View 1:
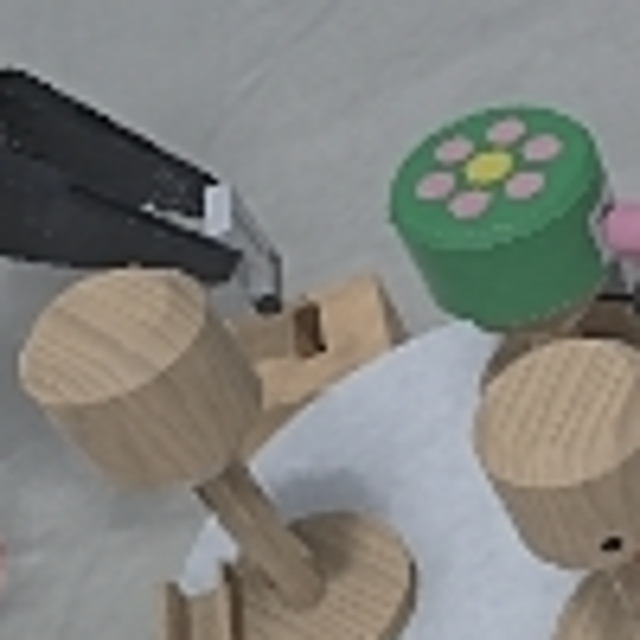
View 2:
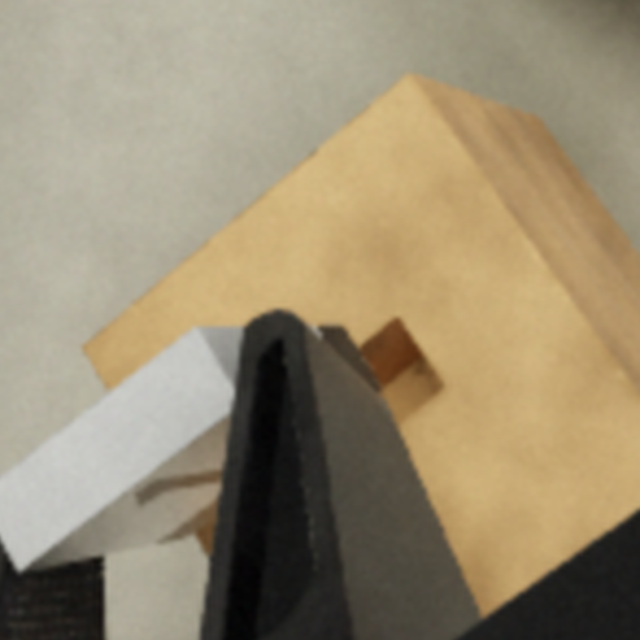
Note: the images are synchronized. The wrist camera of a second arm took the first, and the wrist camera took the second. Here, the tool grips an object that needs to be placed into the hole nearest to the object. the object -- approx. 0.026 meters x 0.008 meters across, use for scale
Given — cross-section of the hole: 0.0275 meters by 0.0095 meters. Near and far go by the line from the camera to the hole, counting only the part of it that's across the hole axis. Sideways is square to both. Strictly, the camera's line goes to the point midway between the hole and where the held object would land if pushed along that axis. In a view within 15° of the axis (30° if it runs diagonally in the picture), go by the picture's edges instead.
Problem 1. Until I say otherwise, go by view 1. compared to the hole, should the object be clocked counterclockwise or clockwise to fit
counterclockwise

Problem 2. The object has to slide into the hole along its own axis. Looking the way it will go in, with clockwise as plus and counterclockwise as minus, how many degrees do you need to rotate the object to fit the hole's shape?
-2°

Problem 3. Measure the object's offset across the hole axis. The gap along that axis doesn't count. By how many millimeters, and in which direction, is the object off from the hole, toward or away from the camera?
2.2 mm toward the camera

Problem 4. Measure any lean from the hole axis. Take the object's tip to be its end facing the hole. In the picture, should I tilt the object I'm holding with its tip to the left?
Yes

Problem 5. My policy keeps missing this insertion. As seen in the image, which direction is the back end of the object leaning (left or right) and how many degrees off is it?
Left, 3 degrees

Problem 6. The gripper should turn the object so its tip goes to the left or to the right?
So the tip goes to the left.

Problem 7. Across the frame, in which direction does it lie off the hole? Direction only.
left

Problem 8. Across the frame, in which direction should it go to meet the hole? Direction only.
right

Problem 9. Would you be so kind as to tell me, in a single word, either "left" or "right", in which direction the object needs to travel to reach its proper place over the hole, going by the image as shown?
right
